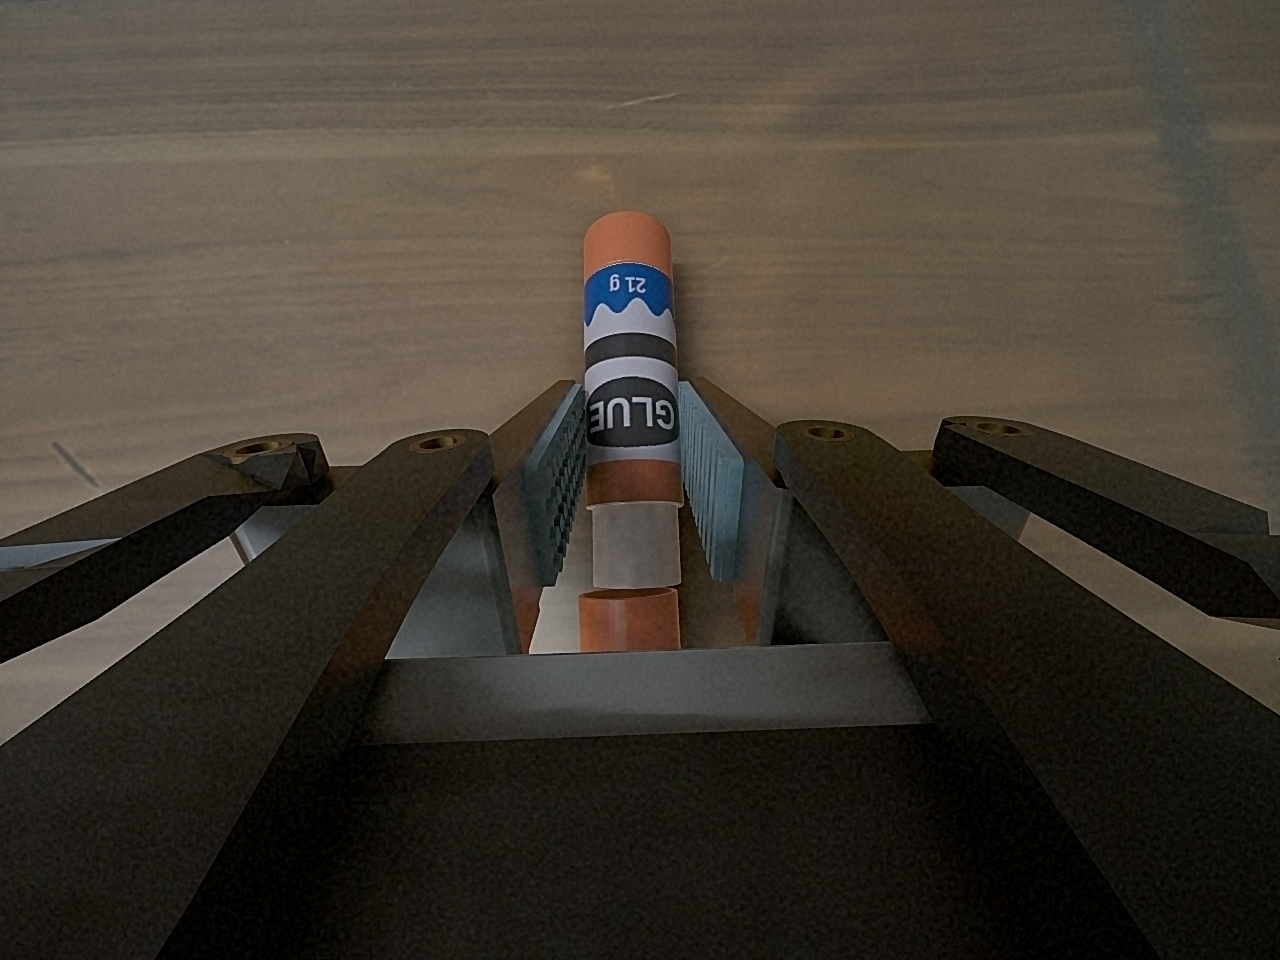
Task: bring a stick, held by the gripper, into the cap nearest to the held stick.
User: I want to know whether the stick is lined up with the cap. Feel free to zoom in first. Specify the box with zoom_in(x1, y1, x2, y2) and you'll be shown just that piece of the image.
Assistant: zoom_in(520, 240, 930, 650)
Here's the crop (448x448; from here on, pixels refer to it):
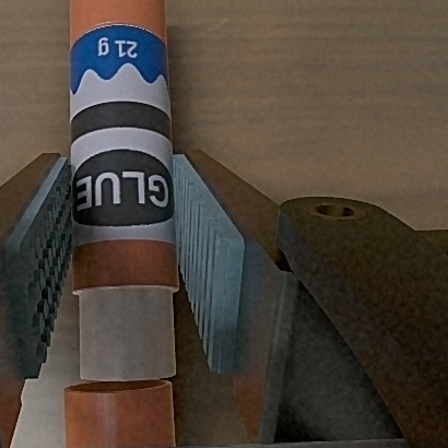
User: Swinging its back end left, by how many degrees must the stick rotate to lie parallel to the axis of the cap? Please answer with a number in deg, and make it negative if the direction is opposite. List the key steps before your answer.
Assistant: Leading end at (128,375)
50 mm back along its center line: (122,175)
If it were straight, that would be at (117,176)
The difference has a component of 4.5 px right
At about 3.87 px/mm, that's 4.5 / 3.87 = 1.2 mm
Its back end leans asin(1.2 / 50) = 1° that way, so its leading end points left
So: 1
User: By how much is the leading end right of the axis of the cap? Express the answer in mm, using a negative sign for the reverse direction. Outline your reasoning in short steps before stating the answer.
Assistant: Leading end at (128,375), cap at (117,385)
Gap along the axis ≈ 2.3 mm
Pushed straight in, it lands at (128,385)
Its miss has a component of 10.8 px right
Scale that way ≈ 4.16 px/mm
Offset = 10.8 / 4.16 = 2.6 mm
So: 2.6
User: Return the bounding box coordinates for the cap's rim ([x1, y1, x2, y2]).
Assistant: [69, 379, 165, 391]
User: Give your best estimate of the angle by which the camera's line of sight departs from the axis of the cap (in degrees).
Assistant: 84
